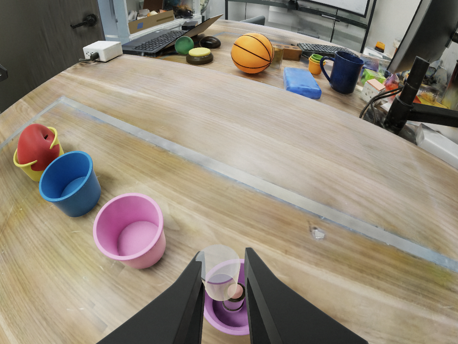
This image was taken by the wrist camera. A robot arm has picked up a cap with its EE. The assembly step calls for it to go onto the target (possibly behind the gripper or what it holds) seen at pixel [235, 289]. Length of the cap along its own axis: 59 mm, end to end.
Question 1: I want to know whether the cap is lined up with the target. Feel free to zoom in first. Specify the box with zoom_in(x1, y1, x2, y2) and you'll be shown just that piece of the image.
zoom_in(170, 244, 270, 344)
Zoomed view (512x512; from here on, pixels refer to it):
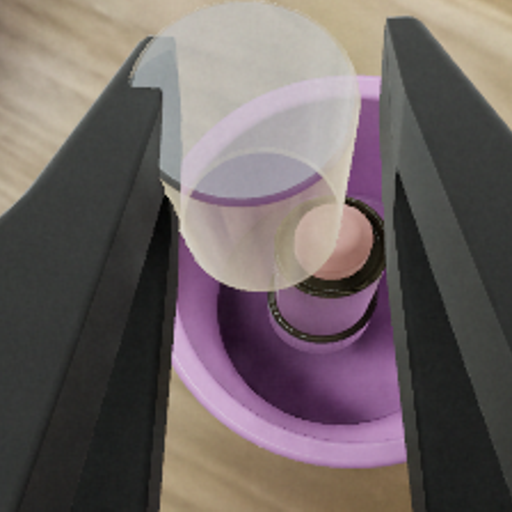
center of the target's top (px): (335, 231)
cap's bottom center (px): (262, 221)
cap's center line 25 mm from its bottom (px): (258, 181)
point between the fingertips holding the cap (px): (279, 75)
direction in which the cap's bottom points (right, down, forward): [-0.02, 0.63, 0.78]
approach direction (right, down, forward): [-0.03, 0.66, 0.75]
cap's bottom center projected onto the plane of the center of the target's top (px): (262, 223)
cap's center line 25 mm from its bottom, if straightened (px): (261, 172)
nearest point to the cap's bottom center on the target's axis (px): (335, 229)
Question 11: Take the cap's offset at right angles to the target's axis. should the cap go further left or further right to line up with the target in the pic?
further right
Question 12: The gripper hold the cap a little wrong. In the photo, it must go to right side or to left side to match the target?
Right side
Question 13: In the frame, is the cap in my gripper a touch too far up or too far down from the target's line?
up
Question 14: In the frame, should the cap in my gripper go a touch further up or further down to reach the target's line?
down
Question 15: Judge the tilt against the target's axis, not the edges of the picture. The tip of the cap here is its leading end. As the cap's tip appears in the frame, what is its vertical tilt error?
Tip tilted up
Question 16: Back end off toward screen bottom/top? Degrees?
Toward screen bottom, 2°
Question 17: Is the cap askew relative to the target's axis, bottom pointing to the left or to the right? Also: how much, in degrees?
1° right
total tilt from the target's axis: 2°
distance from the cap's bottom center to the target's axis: 9.6 mm
